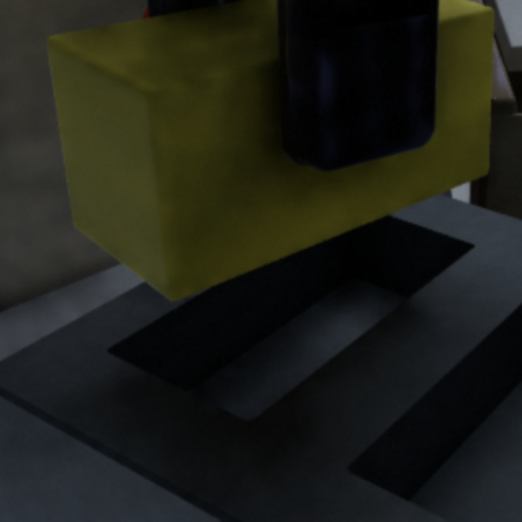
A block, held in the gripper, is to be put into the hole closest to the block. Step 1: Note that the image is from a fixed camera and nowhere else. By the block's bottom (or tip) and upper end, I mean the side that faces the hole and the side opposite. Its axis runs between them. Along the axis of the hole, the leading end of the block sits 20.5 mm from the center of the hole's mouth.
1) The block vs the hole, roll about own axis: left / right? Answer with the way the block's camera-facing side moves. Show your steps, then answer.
Across its bottom, its midline runs from [118, 264] to [434, 150]
Matched to the hole, that would run from [148, 281] to [406, 140]
So it's rolled about 13° left
So: left
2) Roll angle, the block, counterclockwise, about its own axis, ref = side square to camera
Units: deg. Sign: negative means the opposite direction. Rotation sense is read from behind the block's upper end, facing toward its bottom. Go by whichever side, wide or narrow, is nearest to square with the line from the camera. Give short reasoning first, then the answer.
Across its bottom, its midline runs from [118, 264] to [434, 150]
Square to the camera, that would run from [98, 212] to [479, 188]
So it's rolled about 34° counterclockwise
So: +34
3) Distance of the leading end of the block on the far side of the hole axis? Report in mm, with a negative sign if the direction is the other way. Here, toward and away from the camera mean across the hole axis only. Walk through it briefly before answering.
Bottom at [297, 199], hole at [310, 292]
Gap along the axis ≈ 20.5 mm
Pushed straight in, it lands at [301, 310]
Its miss has a component of 17.7 px toward the camera
Scale that way ≈ 3.31 px/mm
Offset = 17.7 / 3.31 = 5.3 mm
So: -5.3
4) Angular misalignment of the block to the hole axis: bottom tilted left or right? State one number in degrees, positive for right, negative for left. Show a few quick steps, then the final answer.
Bottom at [297, 199]
10 mm back along its center line: [294, 141]
If it were straight, that would be at [294, 141]
The difference has a component of 0.5 px left
At about 6.75 px/mm, that's 0.5 / 6.75 = 0.1 mm
Its upper end leans asin(0.1 / 10) = 1° that way, so its bottom points right
So: +1
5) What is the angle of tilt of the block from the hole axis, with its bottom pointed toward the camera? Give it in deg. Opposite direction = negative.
+1
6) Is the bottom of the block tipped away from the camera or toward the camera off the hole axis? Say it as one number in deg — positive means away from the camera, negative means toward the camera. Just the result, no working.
-1
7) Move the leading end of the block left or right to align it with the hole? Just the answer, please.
right
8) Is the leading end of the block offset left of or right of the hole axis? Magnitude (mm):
1.6 mm left
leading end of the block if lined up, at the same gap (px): [306, 184]
